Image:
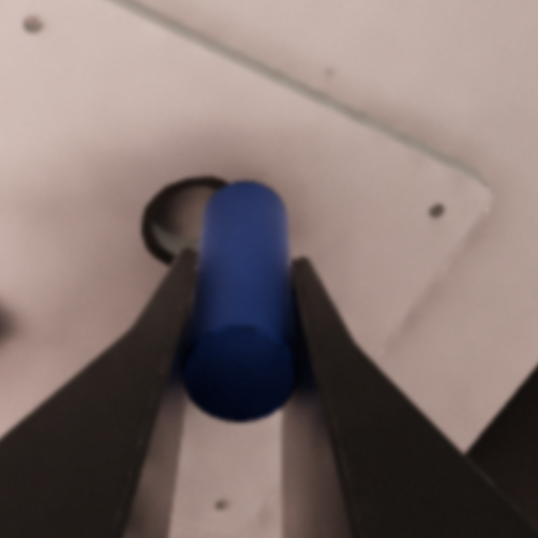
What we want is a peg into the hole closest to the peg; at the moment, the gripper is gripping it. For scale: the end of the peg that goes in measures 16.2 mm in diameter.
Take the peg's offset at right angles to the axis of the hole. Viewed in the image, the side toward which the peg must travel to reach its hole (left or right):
Left
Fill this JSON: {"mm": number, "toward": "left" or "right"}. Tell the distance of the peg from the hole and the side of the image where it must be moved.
{"mm": 9.4, "toward": "left"}
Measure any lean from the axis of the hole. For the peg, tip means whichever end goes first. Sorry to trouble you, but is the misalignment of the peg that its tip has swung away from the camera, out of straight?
Yes
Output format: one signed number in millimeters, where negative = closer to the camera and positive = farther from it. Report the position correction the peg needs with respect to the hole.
3.0
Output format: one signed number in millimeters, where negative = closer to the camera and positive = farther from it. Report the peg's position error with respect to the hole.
-3.0
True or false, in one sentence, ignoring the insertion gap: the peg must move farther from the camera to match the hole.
True, it must move farther from the camera.
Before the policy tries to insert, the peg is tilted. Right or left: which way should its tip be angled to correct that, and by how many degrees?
Left, 9 degrees
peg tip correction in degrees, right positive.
-9
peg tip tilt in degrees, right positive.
9
